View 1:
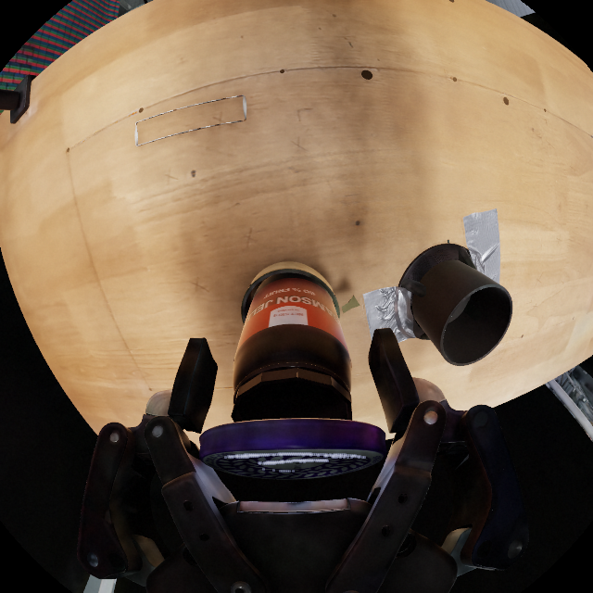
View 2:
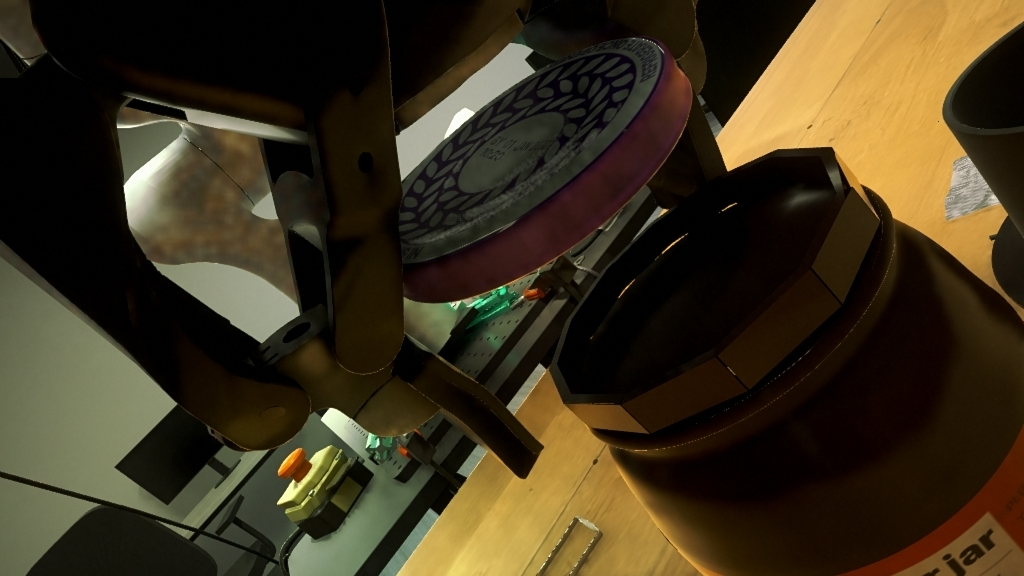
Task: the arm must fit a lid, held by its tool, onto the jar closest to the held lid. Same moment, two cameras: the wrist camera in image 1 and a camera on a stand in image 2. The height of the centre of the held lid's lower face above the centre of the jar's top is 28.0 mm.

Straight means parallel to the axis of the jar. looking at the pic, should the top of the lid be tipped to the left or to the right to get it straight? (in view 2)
left

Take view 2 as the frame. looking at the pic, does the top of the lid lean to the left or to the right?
right

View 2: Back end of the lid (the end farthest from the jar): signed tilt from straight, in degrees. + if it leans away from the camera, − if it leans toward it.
-15.9°

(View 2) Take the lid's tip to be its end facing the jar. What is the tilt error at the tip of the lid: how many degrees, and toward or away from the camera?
15.9° away from the camera

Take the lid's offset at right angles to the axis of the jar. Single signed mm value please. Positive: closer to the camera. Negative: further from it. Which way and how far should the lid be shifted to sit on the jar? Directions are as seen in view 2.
17
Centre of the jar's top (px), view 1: (292, 421)
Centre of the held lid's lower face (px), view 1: (292, 448)
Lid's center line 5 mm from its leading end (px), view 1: (293, 461)
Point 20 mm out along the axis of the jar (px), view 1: (292, 455)
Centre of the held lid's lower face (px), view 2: (527, 176)
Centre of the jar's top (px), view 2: (676, 268)
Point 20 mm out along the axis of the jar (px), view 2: (599, 186)
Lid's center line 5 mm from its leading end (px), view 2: (513, 156)
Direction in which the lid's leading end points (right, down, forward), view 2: [0.55, 0.67, 0.49]
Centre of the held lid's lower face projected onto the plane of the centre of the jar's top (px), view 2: (621, 274)
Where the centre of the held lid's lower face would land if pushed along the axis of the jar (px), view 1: (292, 395)

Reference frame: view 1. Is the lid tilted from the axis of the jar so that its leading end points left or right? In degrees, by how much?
Left, 1.2 degrees

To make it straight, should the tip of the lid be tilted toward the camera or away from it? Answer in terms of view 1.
The tip should be tilted 18.0° away from the camera.

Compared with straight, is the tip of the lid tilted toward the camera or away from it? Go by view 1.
The tip is tilted 18.0° toward the camera.
